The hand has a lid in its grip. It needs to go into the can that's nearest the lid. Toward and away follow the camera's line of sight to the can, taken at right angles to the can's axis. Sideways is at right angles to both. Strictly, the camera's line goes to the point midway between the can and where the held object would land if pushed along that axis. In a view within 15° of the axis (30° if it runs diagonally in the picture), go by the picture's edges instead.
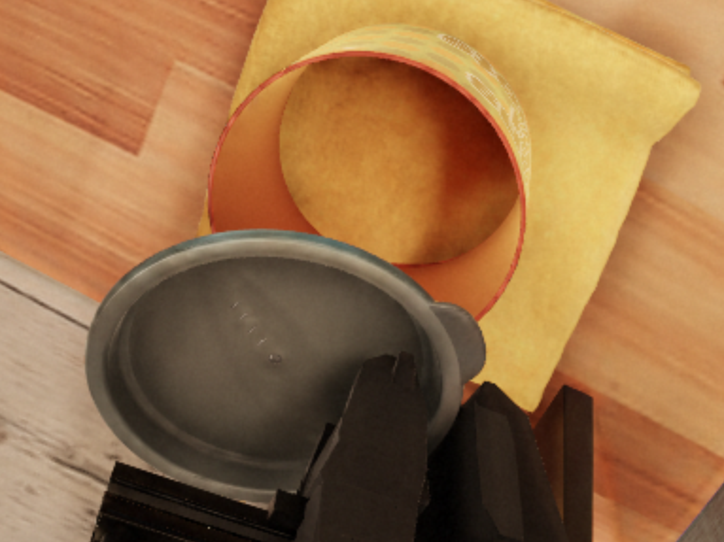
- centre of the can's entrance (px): [362, 212]
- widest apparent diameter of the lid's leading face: 313 px
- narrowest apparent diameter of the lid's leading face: 223 px
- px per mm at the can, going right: 5.1
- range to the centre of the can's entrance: 18.6 cm
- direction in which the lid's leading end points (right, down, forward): [-0.02, -0.70, 0.72]
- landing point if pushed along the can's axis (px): [311, 300]
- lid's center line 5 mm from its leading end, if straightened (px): [267, 375]
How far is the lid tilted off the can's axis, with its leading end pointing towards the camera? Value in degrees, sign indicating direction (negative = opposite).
11
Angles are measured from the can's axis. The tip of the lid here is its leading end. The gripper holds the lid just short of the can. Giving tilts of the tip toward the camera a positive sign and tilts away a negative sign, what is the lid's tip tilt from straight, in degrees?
+11°
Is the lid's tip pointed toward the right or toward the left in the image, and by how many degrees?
Toward the left, 18°
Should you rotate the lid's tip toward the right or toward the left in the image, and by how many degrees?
Toward the right, 18°
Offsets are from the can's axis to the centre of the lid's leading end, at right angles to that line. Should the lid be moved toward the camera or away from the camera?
toward the camera
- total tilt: 21 deg
